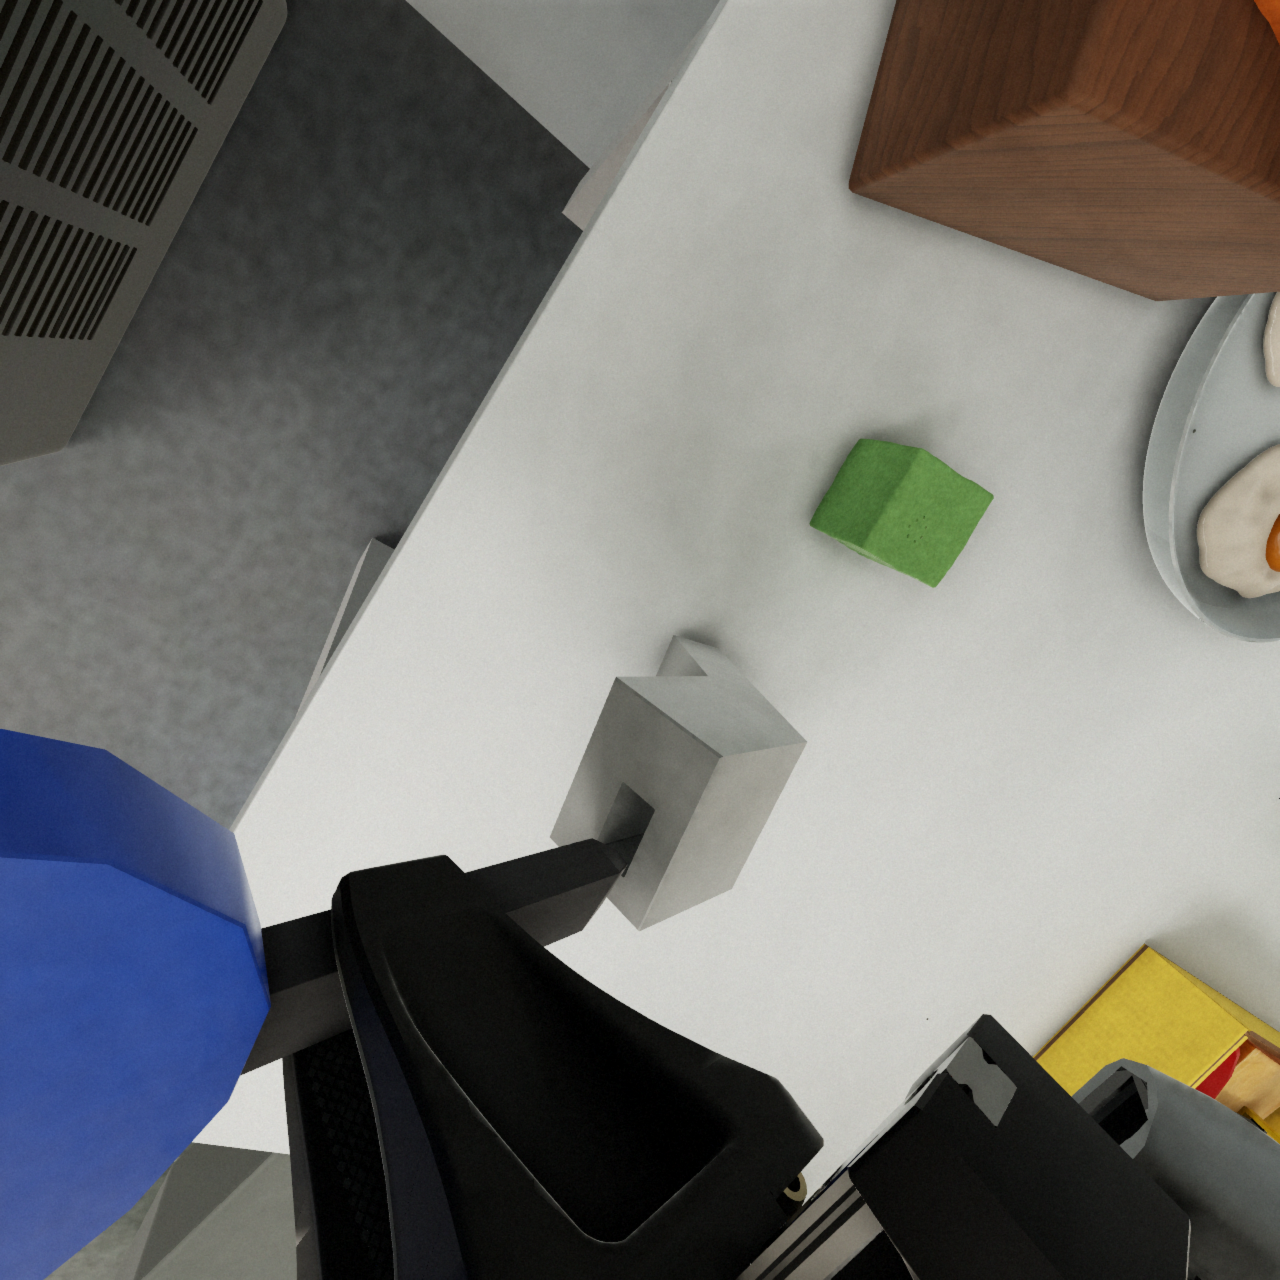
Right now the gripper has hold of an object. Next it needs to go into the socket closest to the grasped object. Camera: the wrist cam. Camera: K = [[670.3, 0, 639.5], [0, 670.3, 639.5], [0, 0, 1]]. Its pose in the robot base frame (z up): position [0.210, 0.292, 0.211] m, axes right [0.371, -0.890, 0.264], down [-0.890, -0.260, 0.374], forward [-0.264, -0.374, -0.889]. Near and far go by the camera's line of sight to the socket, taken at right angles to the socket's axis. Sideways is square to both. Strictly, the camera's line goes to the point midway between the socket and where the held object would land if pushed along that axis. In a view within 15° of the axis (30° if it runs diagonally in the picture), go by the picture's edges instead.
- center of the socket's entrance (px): (623, 829)
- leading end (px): (609, 876)
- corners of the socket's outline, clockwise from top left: (622, 781), (655, 809), (623, 878), (593, 847)
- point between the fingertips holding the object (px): (376, 926)
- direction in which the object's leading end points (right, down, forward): [0.63, 0.04, 0.78]
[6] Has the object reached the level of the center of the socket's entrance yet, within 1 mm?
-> no
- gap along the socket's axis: 5.9 mm
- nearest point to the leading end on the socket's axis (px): (607, 833)
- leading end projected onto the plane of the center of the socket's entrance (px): (624, 871)
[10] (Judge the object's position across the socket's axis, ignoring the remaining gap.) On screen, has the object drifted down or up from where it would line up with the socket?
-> Down
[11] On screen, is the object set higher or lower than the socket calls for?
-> lower
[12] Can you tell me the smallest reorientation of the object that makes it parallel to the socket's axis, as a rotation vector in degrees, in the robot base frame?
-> [-1, 0, 1]
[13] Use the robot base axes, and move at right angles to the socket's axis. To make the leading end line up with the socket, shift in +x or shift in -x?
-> +x
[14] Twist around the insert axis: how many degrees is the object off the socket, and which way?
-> 8°, clockwise
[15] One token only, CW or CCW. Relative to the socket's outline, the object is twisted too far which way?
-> CW
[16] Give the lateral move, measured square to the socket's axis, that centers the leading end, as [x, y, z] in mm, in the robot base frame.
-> [8.9, 2.7, -4.7]
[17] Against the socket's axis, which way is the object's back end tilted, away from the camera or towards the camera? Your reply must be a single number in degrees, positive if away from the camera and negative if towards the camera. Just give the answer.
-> -1
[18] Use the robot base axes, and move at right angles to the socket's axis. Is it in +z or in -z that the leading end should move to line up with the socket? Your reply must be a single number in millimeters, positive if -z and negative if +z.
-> 4.7
